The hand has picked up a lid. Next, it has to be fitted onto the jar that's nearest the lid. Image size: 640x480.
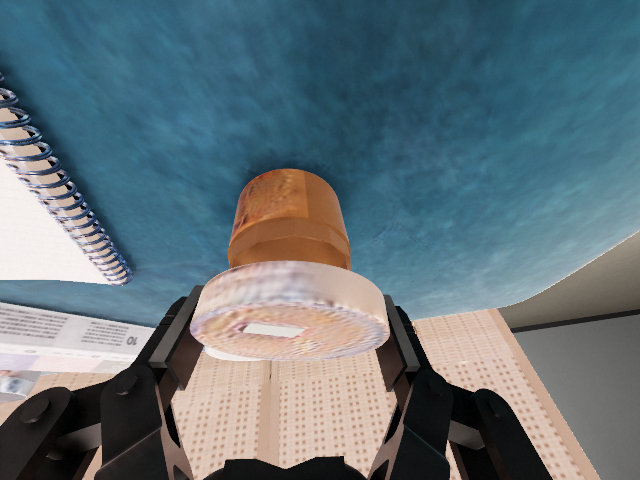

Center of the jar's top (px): (292, 275)
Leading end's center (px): (295, 309)
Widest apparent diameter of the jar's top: 124 px
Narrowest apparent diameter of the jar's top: 68 px
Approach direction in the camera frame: [-0.11, -0.75, 0.65]
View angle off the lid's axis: 68°
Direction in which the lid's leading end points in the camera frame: [-0.01, -0.76, 0.65]
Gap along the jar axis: 29 mm
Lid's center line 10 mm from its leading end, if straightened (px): (296, 330)
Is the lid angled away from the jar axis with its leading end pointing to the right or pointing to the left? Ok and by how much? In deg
Right, 6°
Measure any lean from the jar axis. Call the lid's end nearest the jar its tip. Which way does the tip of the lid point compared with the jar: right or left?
Right
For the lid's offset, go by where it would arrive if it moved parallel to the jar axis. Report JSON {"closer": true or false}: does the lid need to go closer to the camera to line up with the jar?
{"closer": false}
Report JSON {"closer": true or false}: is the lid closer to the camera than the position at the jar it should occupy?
{"closer": true}
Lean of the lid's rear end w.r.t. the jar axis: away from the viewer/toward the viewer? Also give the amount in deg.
Away, 1°
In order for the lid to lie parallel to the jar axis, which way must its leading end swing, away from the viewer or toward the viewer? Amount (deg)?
Away, 1°
